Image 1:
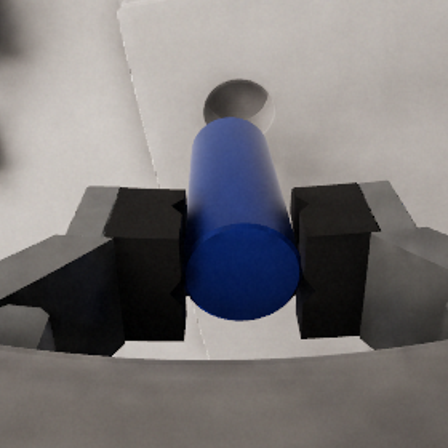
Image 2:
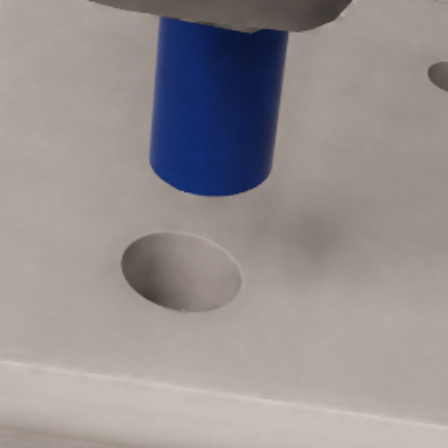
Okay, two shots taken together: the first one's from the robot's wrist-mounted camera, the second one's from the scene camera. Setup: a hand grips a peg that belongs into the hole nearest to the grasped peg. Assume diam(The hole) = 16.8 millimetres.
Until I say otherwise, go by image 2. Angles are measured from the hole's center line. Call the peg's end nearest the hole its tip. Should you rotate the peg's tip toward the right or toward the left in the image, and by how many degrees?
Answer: Toward the left, 7°
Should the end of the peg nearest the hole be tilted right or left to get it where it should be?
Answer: left
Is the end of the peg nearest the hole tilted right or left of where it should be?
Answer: right
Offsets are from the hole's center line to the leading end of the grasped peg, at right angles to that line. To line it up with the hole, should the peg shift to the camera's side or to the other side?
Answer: the other side
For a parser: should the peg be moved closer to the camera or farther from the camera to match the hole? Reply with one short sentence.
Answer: It should be moved farther from the camera.
